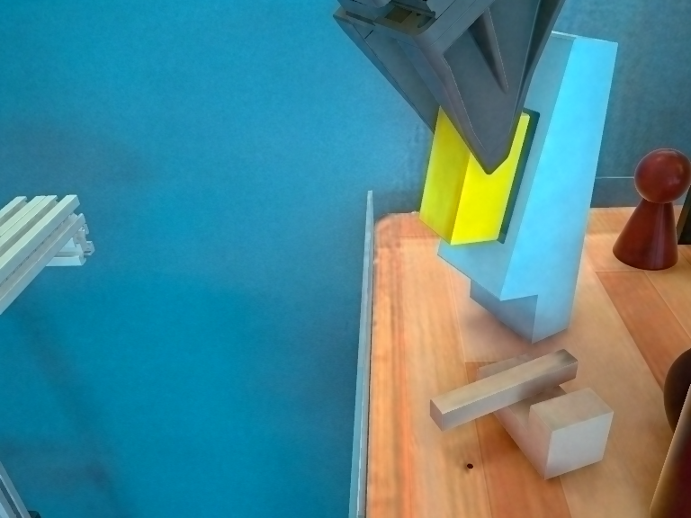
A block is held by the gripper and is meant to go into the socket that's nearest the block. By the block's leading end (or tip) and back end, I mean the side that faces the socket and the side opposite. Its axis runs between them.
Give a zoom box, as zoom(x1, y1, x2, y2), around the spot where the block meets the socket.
zoom(360, 30, 610, 280)
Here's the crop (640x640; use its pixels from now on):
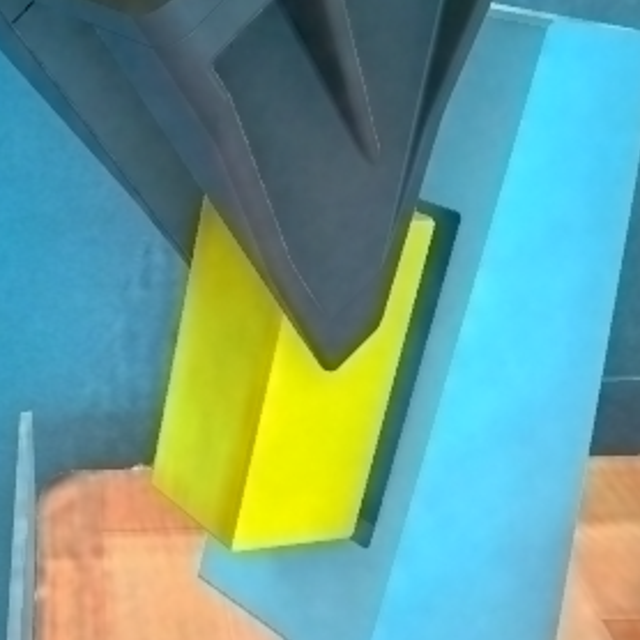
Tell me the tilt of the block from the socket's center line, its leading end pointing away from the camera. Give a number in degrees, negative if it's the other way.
-4.3
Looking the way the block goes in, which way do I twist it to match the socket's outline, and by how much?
Counterclockwise, 2.4°
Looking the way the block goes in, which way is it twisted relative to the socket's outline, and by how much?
Clockwise, 2.4°
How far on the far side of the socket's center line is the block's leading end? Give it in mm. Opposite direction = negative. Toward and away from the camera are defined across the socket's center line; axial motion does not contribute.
-0.4
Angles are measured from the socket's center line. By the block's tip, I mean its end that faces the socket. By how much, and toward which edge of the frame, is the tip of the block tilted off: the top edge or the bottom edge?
1.6° toward the top edge
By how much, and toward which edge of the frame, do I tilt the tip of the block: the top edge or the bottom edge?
1.6° toward the bottom edge
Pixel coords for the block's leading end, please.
(344, 358)
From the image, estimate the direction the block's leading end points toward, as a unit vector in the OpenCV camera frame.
[0.90, -0.11, 0.41]
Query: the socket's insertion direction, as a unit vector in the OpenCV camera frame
[0.87, -0.09, 0.48]
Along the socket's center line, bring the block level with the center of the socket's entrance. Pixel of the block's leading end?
(355, 358)
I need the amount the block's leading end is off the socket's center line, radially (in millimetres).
0.8
